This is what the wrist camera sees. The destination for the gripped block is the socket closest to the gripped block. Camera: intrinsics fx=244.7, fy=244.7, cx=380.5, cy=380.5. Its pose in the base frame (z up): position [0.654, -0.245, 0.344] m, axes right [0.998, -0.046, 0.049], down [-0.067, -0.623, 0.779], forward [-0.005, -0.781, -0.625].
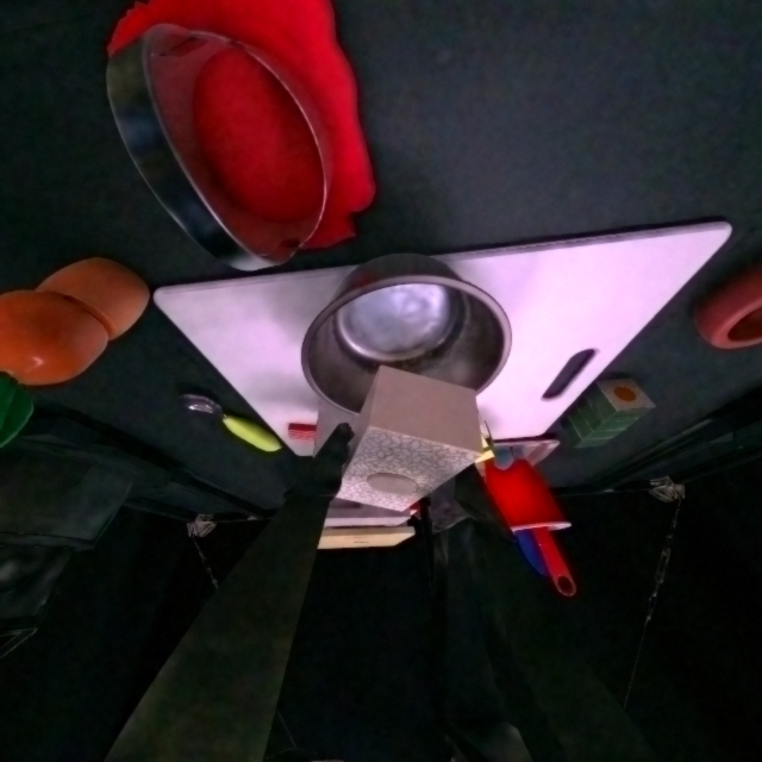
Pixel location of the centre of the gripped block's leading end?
[371, 480]

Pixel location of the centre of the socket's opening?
[342, 492]

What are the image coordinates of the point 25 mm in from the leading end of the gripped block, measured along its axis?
[383, 462]

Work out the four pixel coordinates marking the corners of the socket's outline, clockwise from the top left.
[321, 477], [363, 478], [363, 508], [318, 508]

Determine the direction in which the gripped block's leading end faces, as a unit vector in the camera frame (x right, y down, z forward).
[-0.23, 0.61, 0.75]

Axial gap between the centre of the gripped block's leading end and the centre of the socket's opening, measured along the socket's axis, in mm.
Can't tell exactly at this size: roughly 86 to 109 mm. A closer look would settle it.

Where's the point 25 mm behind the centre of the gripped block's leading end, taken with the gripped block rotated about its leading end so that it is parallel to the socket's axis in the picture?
[383, 462]

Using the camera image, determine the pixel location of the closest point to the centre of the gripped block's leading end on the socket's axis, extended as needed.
[360, 446]

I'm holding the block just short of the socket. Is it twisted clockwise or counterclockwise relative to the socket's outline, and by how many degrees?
Clockwise, 11 degrees.

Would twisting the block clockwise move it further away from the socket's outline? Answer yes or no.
Yes

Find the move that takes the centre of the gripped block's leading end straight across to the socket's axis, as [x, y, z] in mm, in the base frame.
[-5.3, 1.5, -17.6]

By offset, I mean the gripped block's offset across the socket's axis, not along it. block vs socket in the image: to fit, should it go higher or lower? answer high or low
high

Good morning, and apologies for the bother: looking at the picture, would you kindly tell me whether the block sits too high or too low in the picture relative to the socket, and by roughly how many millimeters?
Too low, by 17.3 mm

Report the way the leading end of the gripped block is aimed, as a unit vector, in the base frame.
[-0.28, -0.96, 0.00]

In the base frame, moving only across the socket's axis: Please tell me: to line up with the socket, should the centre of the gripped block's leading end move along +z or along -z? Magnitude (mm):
17.6 mm -z

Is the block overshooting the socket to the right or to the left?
right

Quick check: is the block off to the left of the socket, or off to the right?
It's off to the right.

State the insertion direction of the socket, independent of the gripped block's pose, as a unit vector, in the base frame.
[-0.28, -0.96, 0.00]
